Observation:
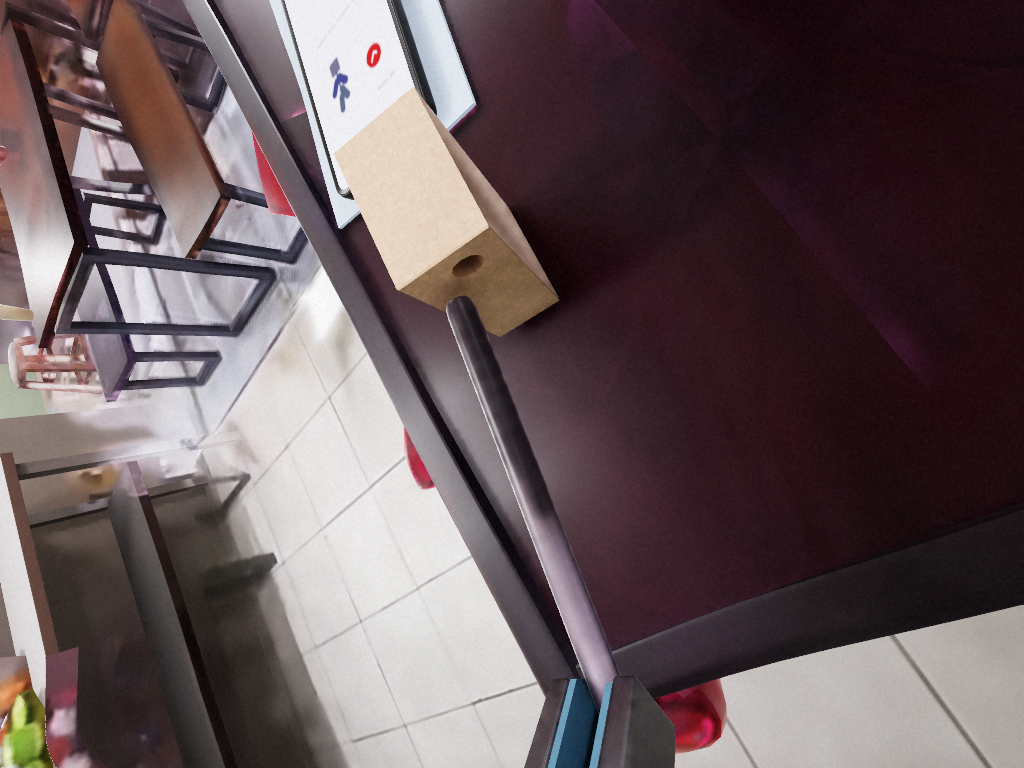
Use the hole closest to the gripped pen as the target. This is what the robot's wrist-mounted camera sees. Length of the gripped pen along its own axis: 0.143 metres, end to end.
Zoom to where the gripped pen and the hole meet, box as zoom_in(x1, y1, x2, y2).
zoom_in(380, 230, 580, 430)
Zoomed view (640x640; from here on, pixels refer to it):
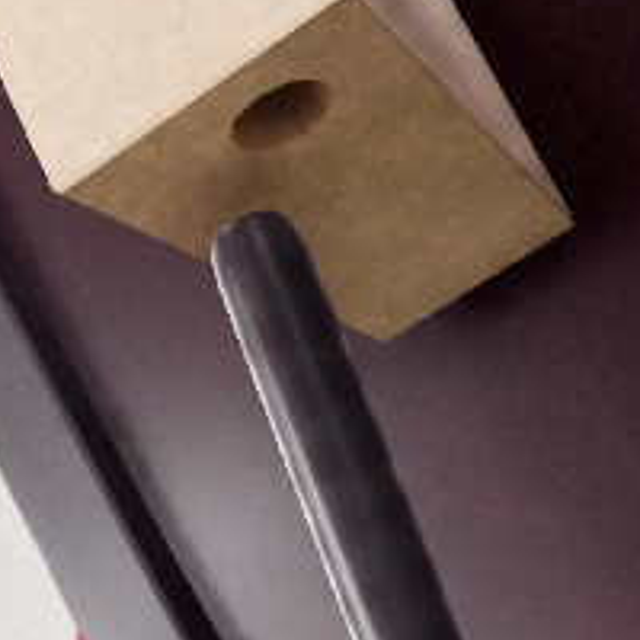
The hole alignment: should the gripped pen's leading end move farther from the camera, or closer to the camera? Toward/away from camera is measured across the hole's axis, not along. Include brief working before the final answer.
Leading end at [249, 228], hole at [282, 115]
Gap along the axis ≈ 5.4 mm
Pushed straight in, it lands at [225, 179]
Its miss has a component of 31.5 px farther from the camera
Scale that way ≈ 5.29 px/mm
Offset = 31.5 / 5.29 = 6.0 mm
Answer: closer
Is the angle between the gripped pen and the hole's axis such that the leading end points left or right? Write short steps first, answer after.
Leading end at [249, 228]
30 mm back along its center line: [366, 531]
If it were straight, that would be at [392, 515]
The difference has a component of 31.8 px left
At about 11.44 px/mm, that's 31.8 / 11.44 = 2.8 mm
Its rear end leans asin(2.8 / 30) = 5° that way, so its leading end points right
Answer: right
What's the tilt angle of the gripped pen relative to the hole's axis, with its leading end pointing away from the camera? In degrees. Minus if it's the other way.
-3
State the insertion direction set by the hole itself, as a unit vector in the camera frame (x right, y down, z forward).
[-0.44, -0.87, 0.22]
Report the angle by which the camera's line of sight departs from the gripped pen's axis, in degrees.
69
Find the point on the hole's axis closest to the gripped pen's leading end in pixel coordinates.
[308, 165]
